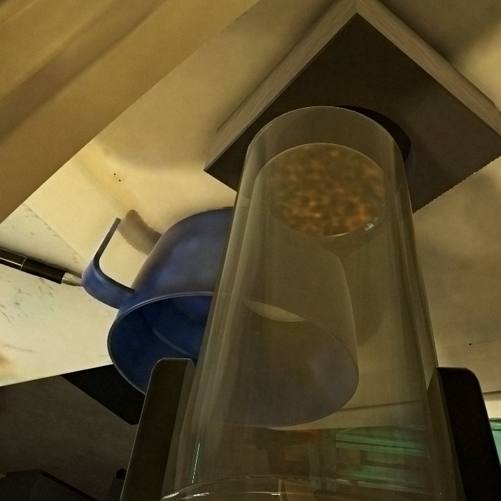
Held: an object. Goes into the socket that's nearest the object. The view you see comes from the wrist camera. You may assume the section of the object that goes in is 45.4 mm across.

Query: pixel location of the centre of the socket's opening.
(341, 165)
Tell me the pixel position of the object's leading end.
(322, 168)
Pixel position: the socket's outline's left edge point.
(271, 164)
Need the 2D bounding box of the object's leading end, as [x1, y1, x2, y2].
[246, 103, 402, 222]
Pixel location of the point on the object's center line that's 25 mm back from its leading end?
(320, 232)
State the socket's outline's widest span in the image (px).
144
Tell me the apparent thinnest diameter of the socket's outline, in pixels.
110
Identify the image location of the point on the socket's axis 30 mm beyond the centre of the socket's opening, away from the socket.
(341, 233)
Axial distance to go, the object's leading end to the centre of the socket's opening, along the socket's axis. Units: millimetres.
17.1 mm
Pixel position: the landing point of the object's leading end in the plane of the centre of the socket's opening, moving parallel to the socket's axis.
(324, 133)
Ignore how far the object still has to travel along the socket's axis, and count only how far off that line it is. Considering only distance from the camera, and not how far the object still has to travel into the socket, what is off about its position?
It is too close to the camera
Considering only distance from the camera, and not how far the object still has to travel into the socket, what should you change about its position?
Move it farther from the camera
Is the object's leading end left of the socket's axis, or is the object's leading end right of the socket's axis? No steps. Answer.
left
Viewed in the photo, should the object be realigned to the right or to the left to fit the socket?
Right
